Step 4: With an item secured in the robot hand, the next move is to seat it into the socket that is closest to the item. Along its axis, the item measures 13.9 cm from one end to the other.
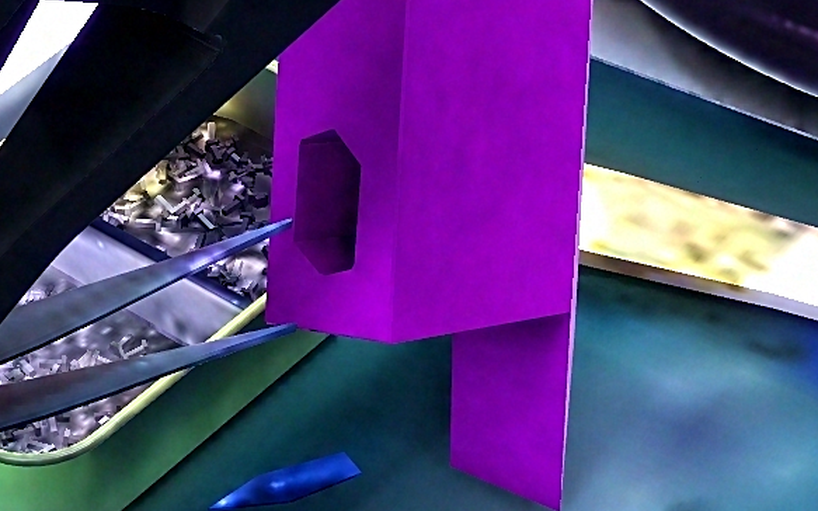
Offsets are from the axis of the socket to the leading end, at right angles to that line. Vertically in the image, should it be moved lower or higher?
Higher

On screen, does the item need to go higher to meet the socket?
Yes

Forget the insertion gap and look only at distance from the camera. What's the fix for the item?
Move it toward the camera.

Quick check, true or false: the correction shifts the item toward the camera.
True

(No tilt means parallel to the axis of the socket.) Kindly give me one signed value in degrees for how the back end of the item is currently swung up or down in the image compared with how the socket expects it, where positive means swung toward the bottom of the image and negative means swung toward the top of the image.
+7°

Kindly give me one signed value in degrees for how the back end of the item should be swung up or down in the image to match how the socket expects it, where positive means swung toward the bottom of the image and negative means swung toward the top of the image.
-7°

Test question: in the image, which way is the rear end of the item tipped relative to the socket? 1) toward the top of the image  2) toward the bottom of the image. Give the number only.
2

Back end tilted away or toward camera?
away

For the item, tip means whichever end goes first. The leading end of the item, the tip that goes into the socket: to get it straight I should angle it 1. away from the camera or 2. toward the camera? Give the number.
1
